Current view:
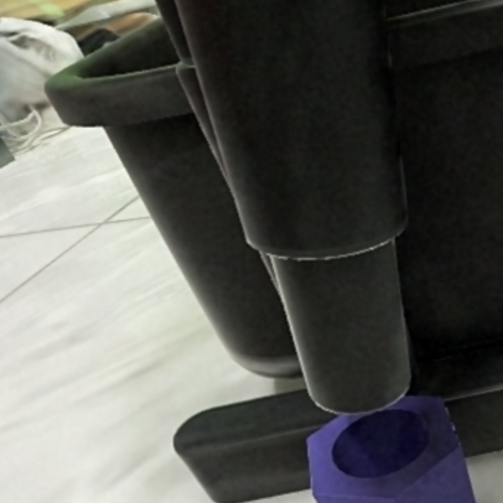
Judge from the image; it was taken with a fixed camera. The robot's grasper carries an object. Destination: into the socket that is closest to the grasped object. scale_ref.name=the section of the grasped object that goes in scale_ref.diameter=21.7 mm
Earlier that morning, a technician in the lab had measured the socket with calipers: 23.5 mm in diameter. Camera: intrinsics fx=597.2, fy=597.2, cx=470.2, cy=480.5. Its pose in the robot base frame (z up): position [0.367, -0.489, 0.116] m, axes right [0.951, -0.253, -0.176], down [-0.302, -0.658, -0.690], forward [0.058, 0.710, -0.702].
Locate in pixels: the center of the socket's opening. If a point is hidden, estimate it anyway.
[380, 441]
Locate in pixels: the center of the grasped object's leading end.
[361, 386]
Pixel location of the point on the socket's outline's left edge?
[331, 459]
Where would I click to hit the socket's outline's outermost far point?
[369, 413]
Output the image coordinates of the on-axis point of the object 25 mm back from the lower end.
[338, 273]
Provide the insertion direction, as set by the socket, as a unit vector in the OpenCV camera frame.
[0.18, 0.69, 0.70]
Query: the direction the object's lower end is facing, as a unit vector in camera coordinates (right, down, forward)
[0.04, 0.72, 0.69]
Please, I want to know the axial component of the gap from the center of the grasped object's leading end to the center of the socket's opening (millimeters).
16.0
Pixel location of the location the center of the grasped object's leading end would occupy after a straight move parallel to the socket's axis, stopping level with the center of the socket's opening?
[382, 441]
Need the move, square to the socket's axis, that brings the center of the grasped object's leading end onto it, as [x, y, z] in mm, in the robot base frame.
[-0.3, 0.1, 0.0]
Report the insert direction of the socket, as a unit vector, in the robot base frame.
[0.00, 0.00, -1.00]
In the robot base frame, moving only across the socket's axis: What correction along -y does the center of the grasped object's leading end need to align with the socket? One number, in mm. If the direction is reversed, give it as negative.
-0.1
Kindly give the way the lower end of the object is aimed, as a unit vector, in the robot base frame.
[-0.14, 0.00, -0.99]
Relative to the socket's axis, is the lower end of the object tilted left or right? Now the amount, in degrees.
8° left
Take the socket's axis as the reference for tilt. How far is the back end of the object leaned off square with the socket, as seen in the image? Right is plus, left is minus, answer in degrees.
8°
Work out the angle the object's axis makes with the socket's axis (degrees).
8
